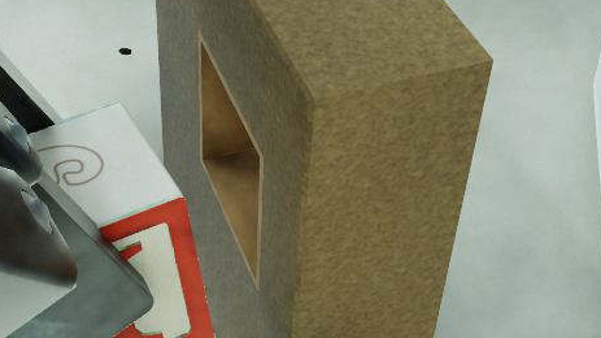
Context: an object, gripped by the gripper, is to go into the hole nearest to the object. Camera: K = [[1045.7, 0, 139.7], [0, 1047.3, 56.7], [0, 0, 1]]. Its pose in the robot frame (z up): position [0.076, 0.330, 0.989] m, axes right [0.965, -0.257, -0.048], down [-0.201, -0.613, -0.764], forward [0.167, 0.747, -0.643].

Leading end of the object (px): (166, 215)
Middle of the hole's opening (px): (228, 159)
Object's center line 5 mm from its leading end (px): (138, 226)
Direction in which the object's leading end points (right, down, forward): [0.93, -0.32, 0.19]
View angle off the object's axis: 80°
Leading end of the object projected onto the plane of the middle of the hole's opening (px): (258, 193)
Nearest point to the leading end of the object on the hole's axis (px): (144, 178)

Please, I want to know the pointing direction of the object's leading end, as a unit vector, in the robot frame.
[0.99, 0.11, 0.08]

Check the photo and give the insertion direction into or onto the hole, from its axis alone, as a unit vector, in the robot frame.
[1.00, 0.00, 0.00]

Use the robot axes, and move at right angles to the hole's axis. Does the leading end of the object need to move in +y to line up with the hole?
Yes

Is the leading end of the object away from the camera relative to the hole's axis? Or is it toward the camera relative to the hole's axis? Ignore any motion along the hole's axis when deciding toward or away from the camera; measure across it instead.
Toward

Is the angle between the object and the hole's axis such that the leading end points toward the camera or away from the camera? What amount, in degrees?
1° away

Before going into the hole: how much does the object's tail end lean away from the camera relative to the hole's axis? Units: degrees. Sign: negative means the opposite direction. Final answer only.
-1

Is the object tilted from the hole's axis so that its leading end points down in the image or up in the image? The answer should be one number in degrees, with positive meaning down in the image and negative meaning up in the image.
-8

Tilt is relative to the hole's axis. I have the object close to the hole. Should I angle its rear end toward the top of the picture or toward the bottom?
Top

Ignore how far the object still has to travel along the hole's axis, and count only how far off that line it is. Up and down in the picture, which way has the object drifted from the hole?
Down

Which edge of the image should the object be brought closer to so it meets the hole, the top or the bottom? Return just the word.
top

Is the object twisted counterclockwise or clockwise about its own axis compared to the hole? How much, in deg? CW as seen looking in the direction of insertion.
10° counterclockwise

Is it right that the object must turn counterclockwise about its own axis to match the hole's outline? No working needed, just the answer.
No

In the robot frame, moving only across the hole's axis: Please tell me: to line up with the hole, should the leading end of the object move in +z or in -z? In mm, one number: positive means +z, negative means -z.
-6.8

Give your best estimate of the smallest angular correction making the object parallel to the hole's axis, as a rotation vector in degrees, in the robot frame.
[0, 4, -6]
